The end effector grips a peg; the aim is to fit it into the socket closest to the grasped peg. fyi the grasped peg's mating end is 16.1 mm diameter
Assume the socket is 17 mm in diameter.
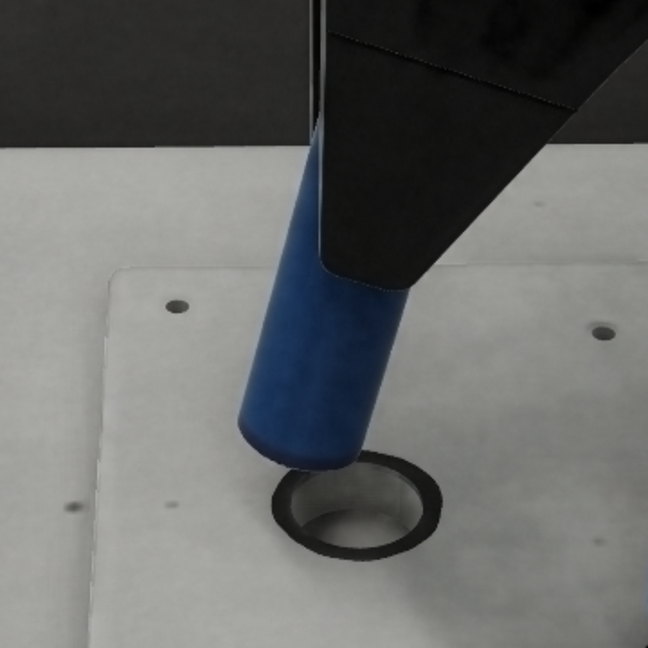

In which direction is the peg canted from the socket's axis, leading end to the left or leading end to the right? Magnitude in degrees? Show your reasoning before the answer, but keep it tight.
Leading end at [299, 435]
20 mm back along its center line: [337, 301]
If it were straight, that would be at [300, 304]
The difference has a component of 36.8 px to the right
At about 8.32 px/mm, that's 36.8 / 8.32 = 4.4 mm
Its rear end leans asin(4.4 / 20) = 13° that way, so its leading end points to the left
Answer: 13 deg left

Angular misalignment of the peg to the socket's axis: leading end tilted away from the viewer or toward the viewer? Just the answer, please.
Toward

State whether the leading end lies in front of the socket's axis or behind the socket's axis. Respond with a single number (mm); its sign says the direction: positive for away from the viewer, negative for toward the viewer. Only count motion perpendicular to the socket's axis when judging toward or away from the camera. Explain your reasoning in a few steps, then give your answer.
Leading end at [299, 435], socket at [356, 504]
Gap along the axis ≈ 13.0 mm
Pushed straight in, it lands at [297, 515]
Its miss has a component of 12.5 px toward the viewer
Scale that way ≈ 5.07 px/mm
Offset = 12.5 / 5.07 = 2.5 mm
Answer: -2.5

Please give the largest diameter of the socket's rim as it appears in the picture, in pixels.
133

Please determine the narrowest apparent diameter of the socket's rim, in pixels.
86

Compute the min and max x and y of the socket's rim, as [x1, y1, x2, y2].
[290, 462, 423, 548]

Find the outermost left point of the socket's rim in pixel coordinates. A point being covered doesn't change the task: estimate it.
[290, 502]

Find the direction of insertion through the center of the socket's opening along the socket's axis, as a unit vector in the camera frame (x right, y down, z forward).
[-0.02, 0.82, 0.56]

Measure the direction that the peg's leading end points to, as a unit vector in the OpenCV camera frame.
[-0.25, 0.84, 0.48]
